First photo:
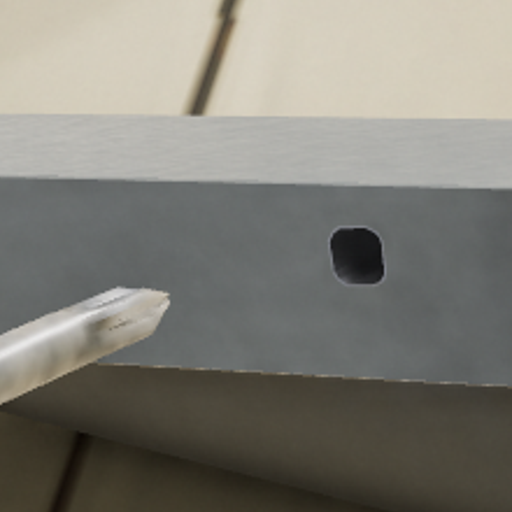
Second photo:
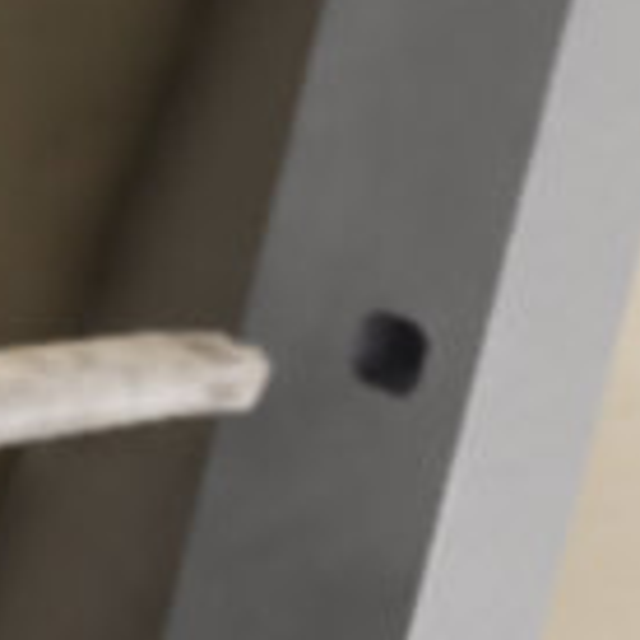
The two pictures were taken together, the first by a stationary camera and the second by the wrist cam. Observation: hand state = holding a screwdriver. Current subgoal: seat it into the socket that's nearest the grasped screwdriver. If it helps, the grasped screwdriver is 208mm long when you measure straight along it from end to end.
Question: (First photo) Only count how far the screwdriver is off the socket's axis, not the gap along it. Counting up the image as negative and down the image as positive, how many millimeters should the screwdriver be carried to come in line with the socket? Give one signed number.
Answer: +4.6 mm
